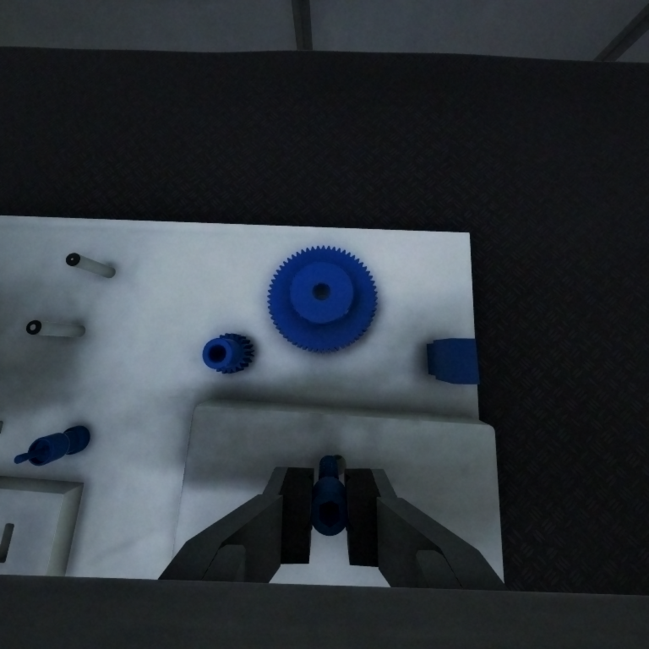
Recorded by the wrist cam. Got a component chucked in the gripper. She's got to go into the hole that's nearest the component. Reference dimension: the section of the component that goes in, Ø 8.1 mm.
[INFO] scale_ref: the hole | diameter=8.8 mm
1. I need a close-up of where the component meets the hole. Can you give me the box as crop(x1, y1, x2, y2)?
crop(270, 420, 370, 520)
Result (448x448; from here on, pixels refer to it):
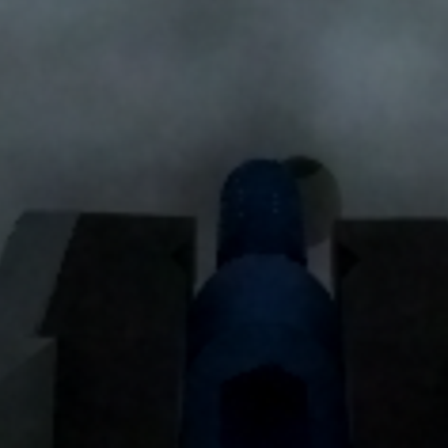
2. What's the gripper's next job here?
Move the component 4.2 mm right and 3.8 mm farther from the camera. Then guide it straight in.
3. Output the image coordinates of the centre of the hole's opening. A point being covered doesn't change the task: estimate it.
[300, 203]
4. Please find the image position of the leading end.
[260, 199]
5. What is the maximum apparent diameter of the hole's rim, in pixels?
90 px
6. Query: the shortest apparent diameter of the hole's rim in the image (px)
82 px
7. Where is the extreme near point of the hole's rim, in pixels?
[298, 158]
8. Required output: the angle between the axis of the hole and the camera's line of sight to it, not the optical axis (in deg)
28 degrees
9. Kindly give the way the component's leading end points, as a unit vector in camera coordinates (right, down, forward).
[0.01, 0.15, 0.99]
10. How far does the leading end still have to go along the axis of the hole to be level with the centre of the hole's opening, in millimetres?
6.2 mm
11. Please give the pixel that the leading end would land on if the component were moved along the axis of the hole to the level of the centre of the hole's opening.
[260, 166]
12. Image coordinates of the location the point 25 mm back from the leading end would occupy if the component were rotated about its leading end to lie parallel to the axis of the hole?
[258, 394]
